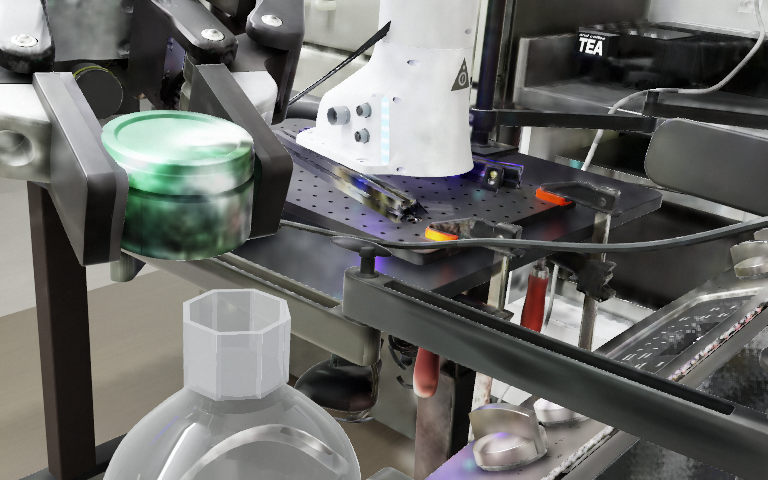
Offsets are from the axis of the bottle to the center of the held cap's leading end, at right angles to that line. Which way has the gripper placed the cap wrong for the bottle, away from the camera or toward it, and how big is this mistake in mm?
Toward the camera, 6.2 mm.
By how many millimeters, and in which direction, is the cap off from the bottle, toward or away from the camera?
6.2 mm toward the camera
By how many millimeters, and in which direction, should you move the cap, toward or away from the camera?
6.2 mm away from the camera
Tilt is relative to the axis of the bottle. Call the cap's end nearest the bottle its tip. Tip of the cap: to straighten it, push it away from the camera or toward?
Toward
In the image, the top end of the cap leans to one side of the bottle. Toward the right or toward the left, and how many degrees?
Toward the right, 3°
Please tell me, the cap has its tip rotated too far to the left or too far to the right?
Too far to the left.
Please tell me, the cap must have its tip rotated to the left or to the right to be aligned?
To the right.
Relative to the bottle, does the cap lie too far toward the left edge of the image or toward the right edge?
It lies too far toward the left edge.
